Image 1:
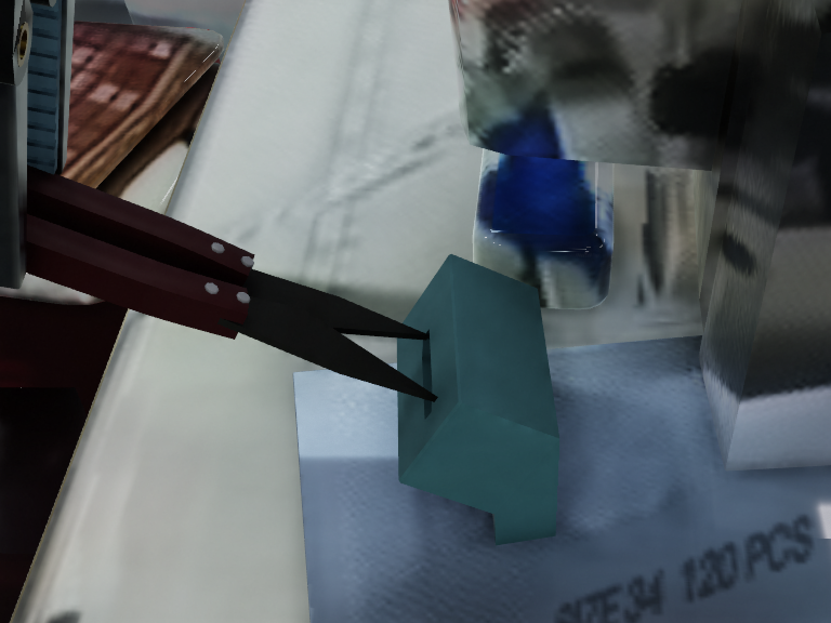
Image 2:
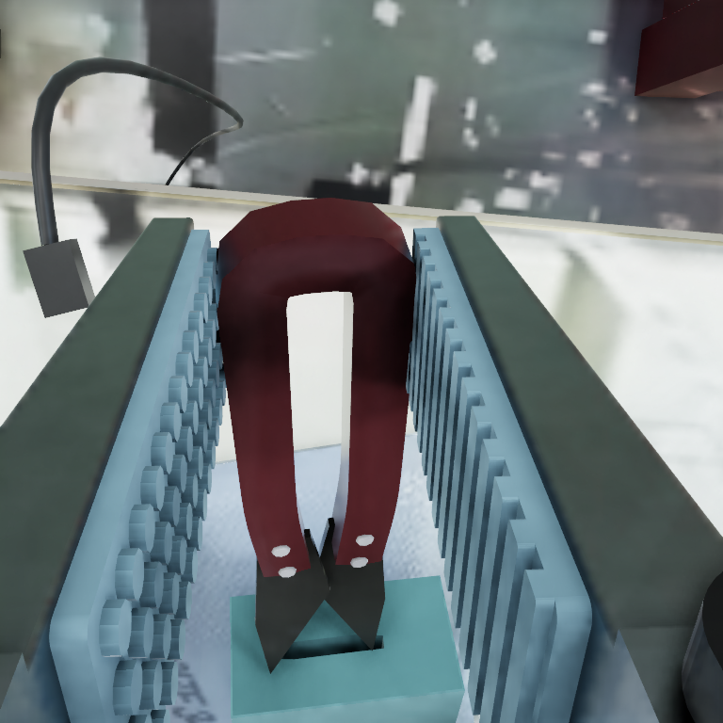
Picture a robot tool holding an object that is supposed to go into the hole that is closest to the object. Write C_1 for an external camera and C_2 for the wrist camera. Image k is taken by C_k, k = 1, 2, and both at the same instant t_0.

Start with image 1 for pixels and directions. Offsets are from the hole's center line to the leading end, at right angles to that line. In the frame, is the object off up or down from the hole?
up
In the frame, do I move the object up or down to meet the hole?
down
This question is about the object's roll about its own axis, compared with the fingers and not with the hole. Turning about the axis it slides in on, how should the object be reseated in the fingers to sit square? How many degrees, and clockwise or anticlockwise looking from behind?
11.4 degrees clockwise
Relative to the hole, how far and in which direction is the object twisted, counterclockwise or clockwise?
It's twisted 7.3° counterclockwise.
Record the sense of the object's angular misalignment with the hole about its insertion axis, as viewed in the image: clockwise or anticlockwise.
anticlockwise
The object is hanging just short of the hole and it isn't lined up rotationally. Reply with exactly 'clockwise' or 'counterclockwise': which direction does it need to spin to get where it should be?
clockwise
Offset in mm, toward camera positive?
2.3 mm
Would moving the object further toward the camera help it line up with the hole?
No
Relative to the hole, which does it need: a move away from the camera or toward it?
away
